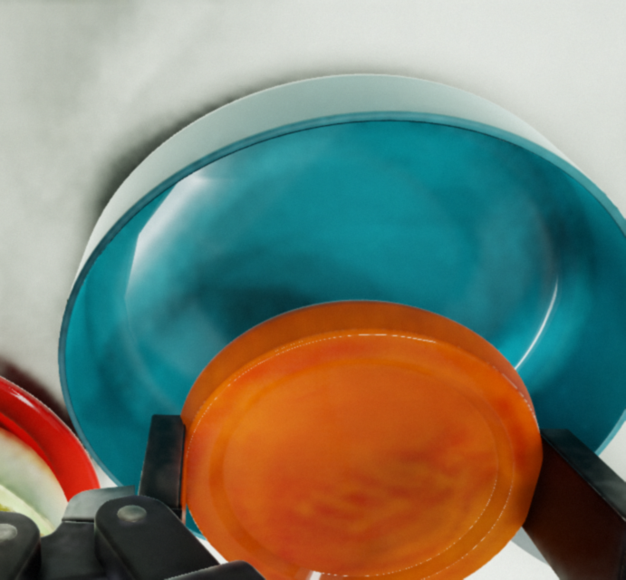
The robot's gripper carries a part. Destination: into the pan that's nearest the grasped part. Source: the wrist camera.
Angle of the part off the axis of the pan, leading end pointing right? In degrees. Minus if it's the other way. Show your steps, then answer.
Leading end at x=347, y=446
10 mm back along its center line: x=355, y=479
If it were straight, that would be at x=353, y=482
The difference has a component of 2.0 px right
At about 5.22 px/mm, that's 2.0 / 5.22 = 0.4 mm
Its tail end leans asin(0.4 / 10) = 2° that way, so its leading end points left
Answer: -2
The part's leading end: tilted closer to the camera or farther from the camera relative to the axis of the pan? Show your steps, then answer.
Leading end at x=347, y=446
10 mm back along its center line: x=355, y=479
If it were straight, that would be at x=353, y=482
The difference has a component of 2.7 px closer to the camera
At about 3.56 px/mm, that's 2.7 / 3.56 = 0.8 mm
Its tail end leans asin(0.8 / 10) = 5° that way, so its leading end points farther from the camera
Answer: Farther
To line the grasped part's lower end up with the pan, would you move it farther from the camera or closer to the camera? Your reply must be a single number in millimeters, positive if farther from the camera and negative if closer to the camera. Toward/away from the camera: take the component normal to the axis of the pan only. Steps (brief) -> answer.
Leading end at x=347, y=446, pan at x=341, y=381
Gap along the axis ≈ 3.1 mm
Pushed straight in, it lands at x=345, y=435
Its miss has a component of 53.6 px farther from the camera
Scale that way ≈ 3.64 px/mm
Offset = 53.6 / 3.64 = 14.7 mm
Answer: -14.7
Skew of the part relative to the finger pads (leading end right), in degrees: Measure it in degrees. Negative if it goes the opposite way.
0
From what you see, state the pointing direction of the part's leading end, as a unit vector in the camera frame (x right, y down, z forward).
[0.05, -0.49, 0.87]
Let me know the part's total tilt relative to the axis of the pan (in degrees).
5°
